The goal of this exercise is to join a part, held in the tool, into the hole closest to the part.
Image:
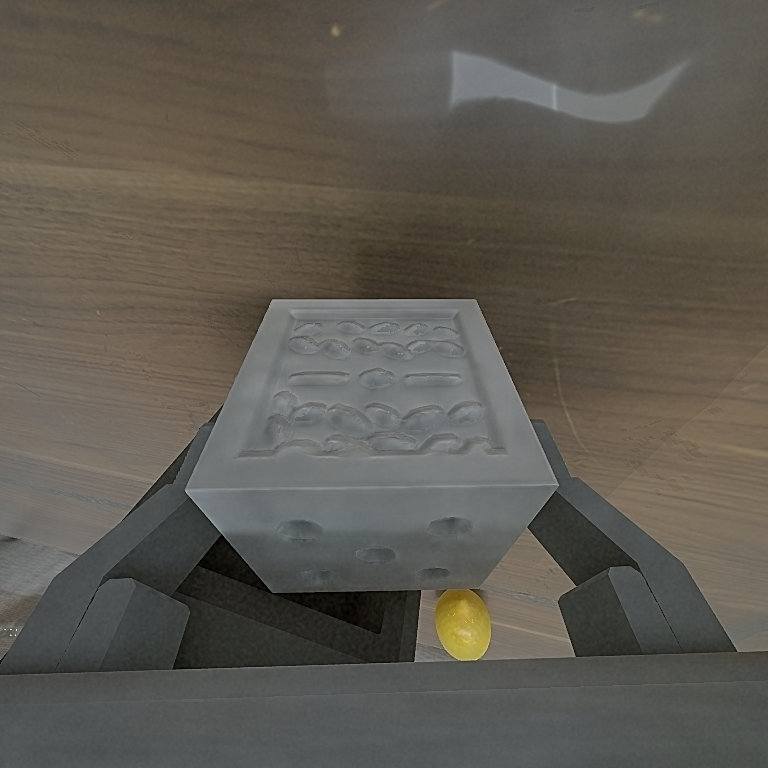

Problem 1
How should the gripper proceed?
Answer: Swing the part's back end 23 degrees right, pivoting on its leading end. Twist it 14 degrees clockwise, as seen from its back end. Move the part 13.9 mm left and 2.1 mm up in the image. Then slide it straight in.
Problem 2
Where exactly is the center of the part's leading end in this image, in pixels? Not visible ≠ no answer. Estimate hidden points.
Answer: [376, 493]
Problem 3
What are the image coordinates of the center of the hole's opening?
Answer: [320, 499]
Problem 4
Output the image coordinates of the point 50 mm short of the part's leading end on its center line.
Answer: [374, 376]
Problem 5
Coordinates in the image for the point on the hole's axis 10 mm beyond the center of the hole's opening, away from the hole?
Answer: [329, 486]
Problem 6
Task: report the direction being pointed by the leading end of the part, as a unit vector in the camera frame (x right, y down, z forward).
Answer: [-0.01, 0.72, 0.69]
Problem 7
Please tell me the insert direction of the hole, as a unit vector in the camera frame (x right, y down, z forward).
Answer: [-0.40, 0.66, 0.64]
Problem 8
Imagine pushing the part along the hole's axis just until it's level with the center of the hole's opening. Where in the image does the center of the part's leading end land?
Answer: [358, 513]
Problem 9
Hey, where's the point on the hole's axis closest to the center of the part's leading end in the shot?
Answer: [334, 478]
